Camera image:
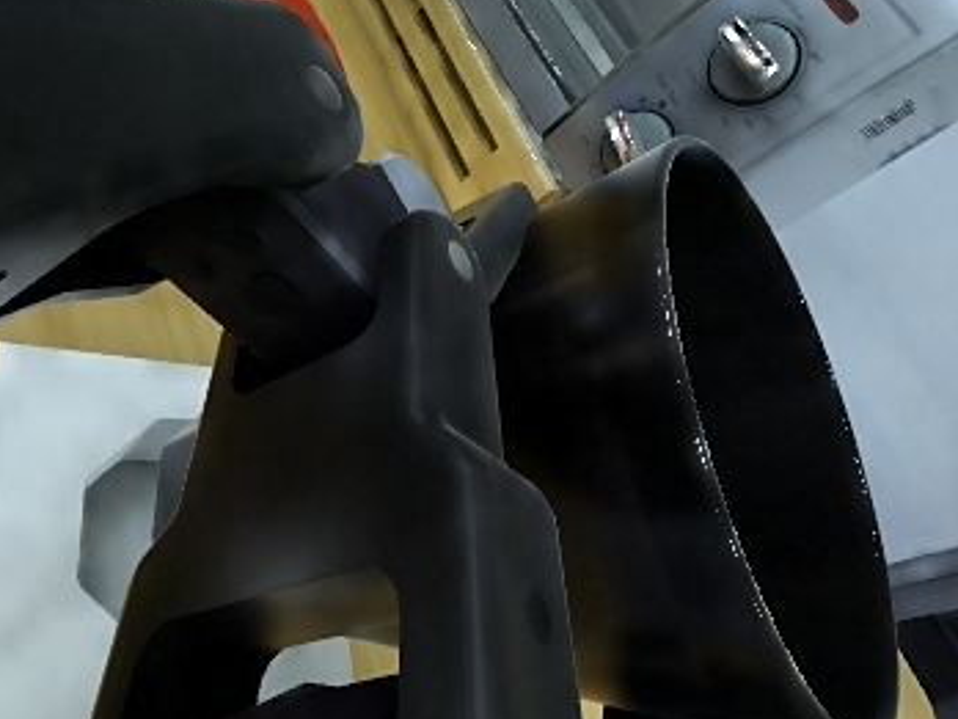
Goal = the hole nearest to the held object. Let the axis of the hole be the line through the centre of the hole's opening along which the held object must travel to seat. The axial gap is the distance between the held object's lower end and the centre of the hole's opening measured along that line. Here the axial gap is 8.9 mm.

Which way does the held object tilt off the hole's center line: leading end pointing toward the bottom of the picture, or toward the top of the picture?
Up

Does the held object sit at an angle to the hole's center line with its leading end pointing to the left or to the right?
Left

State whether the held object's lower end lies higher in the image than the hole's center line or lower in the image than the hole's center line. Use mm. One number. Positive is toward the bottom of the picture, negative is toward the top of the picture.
-6.2
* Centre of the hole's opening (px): [202, 523]
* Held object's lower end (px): [248, 496]
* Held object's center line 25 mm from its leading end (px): [307, 486]
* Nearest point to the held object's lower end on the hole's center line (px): [217, 513]
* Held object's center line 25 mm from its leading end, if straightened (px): [295, 463]
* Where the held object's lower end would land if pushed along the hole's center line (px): [234, 506]
